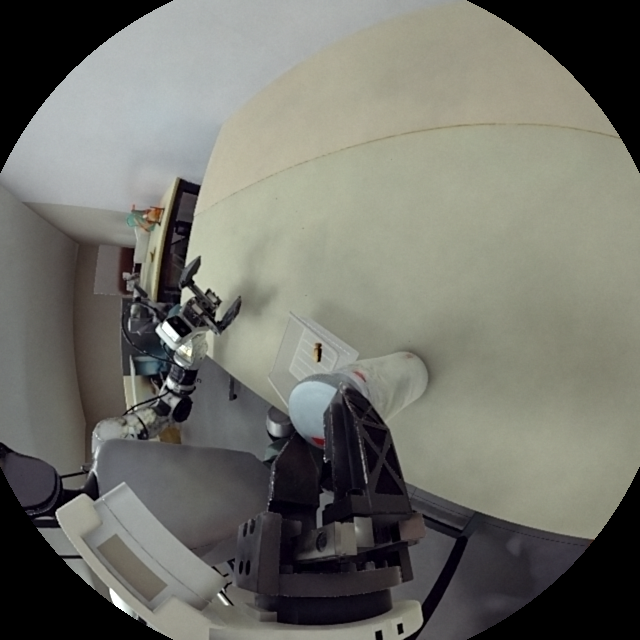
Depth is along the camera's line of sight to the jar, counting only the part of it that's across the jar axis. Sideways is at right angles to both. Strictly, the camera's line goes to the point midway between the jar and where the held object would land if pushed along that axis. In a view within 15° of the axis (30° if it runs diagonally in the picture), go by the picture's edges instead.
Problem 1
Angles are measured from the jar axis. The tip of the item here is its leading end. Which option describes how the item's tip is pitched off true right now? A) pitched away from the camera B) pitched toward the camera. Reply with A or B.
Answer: A
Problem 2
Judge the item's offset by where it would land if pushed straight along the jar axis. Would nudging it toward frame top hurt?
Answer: No
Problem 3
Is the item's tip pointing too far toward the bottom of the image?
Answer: No
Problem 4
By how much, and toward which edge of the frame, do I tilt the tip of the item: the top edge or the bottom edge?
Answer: 15° toward the bottom edge
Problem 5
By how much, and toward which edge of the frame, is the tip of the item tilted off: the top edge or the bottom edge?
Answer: 15° toward the top edge
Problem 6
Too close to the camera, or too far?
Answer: Too far.
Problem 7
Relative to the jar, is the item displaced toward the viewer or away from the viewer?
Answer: Away from the viewer
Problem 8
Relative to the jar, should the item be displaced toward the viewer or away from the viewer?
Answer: Toward the viewer
